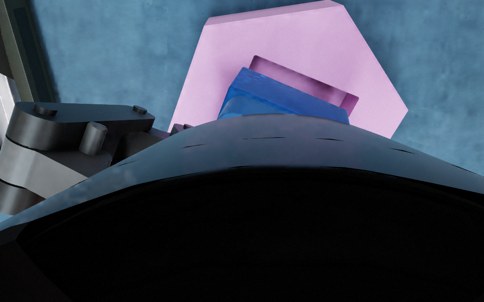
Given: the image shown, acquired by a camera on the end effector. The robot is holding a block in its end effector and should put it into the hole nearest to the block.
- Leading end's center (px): (273, 135)
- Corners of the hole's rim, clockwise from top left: (254, 54), (359, 97), (308, 187), (213, 154)
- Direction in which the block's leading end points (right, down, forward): [0.17, -0.45, 0.88]
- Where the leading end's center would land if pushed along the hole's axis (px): (271, 127)
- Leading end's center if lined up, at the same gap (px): (286, 134)

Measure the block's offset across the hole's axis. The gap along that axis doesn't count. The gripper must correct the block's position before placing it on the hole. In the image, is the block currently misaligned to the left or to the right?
To the left

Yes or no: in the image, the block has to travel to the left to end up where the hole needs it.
No

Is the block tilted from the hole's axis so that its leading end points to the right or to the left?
Right

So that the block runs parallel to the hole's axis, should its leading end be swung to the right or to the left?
Left
